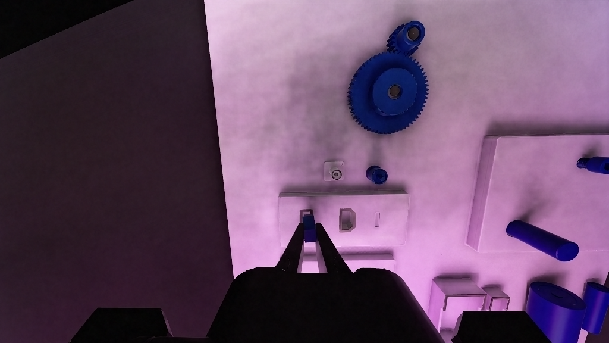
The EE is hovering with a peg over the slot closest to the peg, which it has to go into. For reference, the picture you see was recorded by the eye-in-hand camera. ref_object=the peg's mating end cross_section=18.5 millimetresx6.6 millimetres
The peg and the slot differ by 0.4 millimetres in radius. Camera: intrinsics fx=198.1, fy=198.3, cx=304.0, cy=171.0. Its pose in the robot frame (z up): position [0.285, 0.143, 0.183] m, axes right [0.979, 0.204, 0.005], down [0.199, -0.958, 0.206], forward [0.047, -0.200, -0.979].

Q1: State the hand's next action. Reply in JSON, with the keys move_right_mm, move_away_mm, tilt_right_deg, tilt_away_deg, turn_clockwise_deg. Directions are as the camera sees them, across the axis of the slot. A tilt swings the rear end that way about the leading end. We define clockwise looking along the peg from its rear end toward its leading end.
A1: {"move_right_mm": -2.2, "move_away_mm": 0.3, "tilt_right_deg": 0, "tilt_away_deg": 7, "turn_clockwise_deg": 6}

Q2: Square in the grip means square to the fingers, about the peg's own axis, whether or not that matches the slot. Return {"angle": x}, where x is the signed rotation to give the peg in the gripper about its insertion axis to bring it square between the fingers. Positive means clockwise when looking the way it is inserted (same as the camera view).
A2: {"angle": 7}

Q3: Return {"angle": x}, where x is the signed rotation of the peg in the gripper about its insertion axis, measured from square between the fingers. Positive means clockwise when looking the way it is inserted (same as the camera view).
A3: {"angle": -7}

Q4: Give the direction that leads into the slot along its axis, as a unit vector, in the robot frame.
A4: [0.00, 0.00, -1.00]

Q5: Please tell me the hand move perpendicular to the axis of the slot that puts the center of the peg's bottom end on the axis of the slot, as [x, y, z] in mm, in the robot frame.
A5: [-2.1, -0.8, 0.0]

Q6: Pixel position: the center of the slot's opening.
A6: (306, 221)

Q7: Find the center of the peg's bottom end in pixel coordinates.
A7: (309, 224)

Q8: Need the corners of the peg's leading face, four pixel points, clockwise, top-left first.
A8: (304, 214), (311, 213), (314, 234), (306, 234)

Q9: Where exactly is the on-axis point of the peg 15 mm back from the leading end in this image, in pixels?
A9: (309, 230)

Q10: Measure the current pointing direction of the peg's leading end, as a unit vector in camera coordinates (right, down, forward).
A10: [-0.01, -0.08, 1.00]

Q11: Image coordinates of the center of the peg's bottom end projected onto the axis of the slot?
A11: (306, 224)

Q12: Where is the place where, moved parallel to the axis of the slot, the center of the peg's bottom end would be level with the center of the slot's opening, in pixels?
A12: (309, 221)
